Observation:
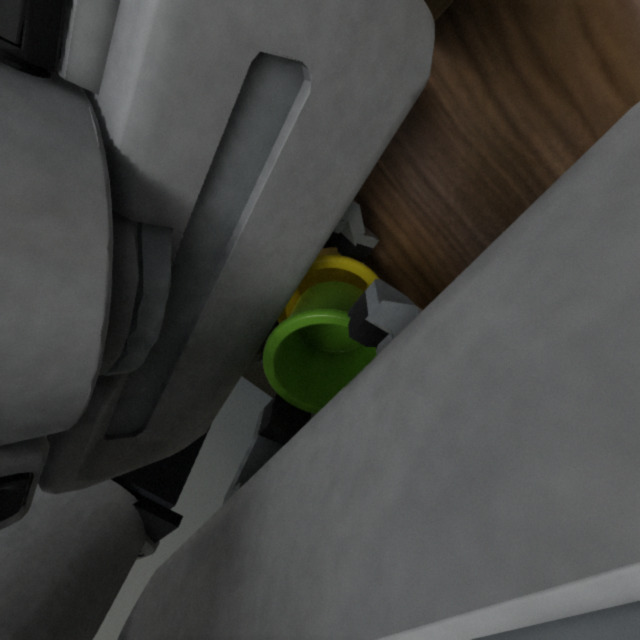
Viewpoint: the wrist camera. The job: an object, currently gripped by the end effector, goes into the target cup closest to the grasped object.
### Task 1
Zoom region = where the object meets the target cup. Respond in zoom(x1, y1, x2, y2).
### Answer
zoom(230, 210, 440, 420)
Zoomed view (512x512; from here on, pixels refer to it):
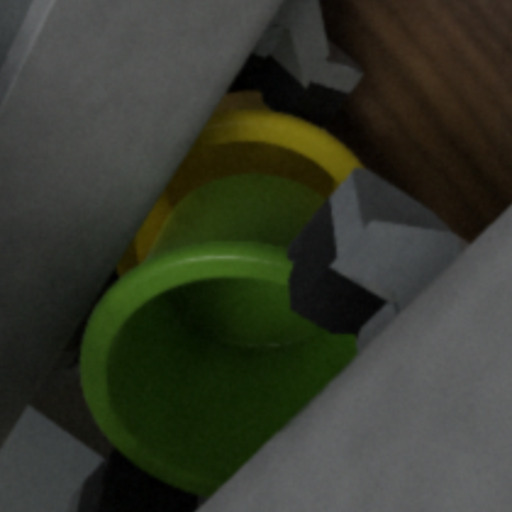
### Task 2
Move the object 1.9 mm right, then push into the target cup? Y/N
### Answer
No. That move goes the wrong way. Tilt the object's rear end 3 degrees right and 2 degrees closer to the camera, pivoting on its leading end. Shift the object 1.9 mm left. Then push it straight in.
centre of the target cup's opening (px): [246, 248]
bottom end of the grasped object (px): [255, 265]
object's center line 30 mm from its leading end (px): [242, 362]
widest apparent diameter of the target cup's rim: 223 px
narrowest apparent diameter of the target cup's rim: 197 px
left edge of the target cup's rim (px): [134, 244]
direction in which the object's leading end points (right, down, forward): [0.11, -0.52, 0.84]
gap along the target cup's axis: 5.1 mm
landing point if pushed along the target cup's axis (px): [256, 253]
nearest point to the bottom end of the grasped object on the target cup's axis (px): [246, 260]
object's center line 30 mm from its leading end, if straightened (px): [254, 356]
